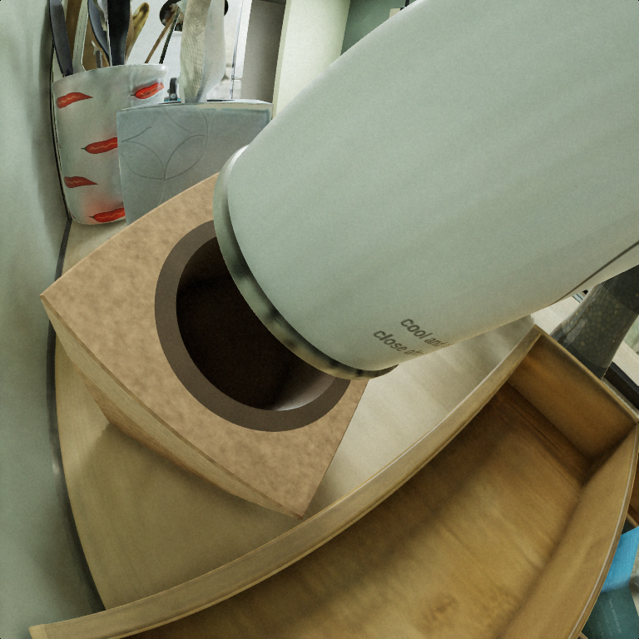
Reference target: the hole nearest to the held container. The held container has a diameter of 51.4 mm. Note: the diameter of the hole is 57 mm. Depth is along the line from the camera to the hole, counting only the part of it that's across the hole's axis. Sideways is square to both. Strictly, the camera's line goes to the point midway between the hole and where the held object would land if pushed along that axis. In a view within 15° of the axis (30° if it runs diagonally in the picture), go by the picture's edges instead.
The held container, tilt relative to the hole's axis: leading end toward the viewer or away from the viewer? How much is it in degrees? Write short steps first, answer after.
If it were straight, the held container would be seen about 52° from end-on
It's seen about 60° from end-on
Its back end leans 60 - 52 = 8° away from the viewer, so its leading end points toward the viewer
So: toward, 8 deg
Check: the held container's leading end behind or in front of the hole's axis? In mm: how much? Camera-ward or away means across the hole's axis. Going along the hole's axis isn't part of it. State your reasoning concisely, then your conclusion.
Leading end at x=330, y=249, hole at x=272, y=312
Gap along the axis ≈ 36.1 mm
Pushed straight in, it lands at x=250, y=313
Its miss has a component of 17.8 px toward the viewer
Scale that way ≈ 2.86 px/mm
Offset = 17.8 / 2.86 = 6.2 mm
So: in front, 6.2 mm
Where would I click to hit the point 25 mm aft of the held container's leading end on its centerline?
x=441, y=179
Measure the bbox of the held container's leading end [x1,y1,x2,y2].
[211, 148, 404, 380]
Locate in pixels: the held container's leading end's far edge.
x=370, y=223
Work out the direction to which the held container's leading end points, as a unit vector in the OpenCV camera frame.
[-0.70, 0.36, 0.62]
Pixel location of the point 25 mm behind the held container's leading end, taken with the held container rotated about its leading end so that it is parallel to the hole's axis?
x=432, y=174
